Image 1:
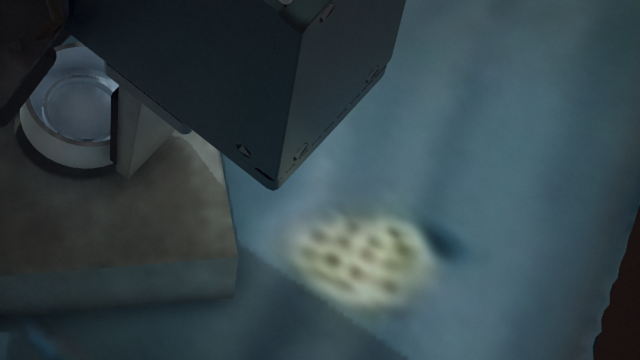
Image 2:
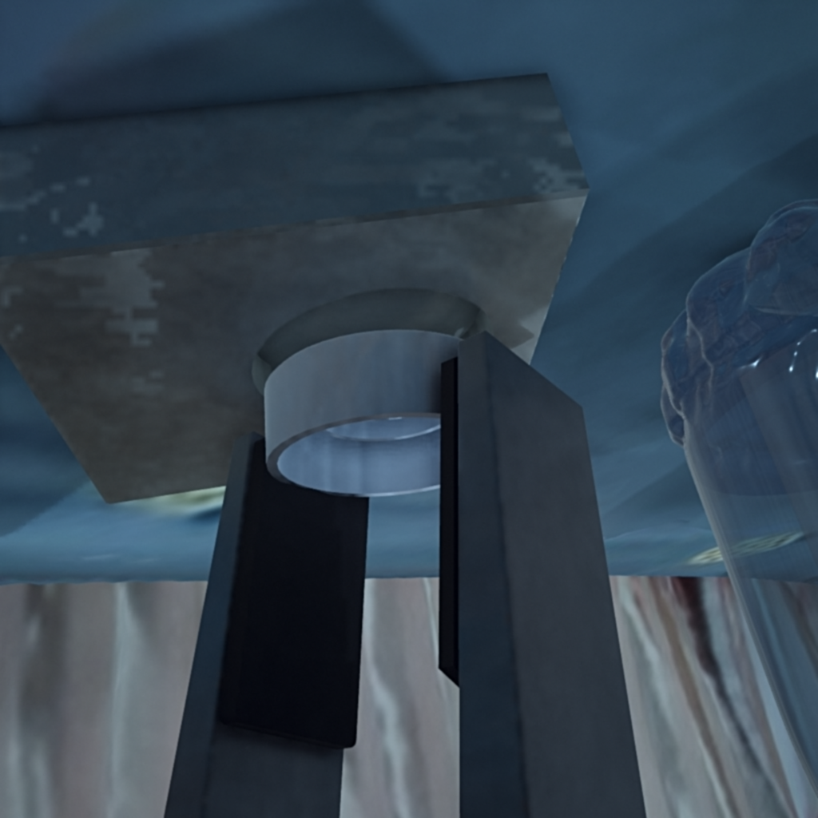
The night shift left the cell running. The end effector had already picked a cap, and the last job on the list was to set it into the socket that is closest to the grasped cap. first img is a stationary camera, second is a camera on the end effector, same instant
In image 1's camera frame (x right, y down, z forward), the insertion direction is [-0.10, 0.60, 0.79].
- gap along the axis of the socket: 3.4 mm
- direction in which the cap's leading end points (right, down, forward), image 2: [-0.09, -0.92, 0.38]
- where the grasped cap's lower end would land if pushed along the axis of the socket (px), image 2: (378, 361)
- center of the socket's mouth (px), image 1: (79, 127)
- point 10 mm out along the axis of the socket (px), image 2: (387, 420)
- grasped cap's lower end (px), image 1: (81, 118)

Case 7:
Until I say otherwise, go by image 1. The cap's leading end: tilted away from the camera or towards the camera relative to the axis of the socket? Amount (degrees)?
away, 5°
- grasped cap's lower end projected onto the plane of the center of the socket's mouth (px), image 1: (81, 125)
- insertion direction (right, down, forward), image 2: [-0.19, -0.87, 0.45]

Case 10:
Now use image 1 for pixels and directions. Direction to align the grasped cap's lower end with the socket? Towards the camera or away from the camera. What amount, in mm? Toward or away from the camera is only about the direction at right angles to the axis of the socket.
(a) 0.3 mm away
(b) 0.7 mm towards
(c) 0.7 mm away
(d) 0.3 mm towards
b
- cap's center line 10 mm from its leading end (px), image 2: (388, 445)
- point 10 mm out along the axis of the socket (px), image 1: (80, 104)
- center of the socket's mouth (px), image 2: (374, 360)

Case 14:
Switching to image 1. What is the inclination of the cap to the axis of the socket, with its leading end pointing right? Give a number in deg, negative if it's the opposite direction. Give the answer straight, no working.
-6

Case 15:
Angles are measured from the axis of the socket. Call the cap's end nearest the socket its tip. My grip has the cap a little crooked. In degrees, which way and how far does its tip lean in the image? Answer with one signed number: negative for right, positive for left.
6°
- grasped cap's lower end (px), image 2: (382, 381)
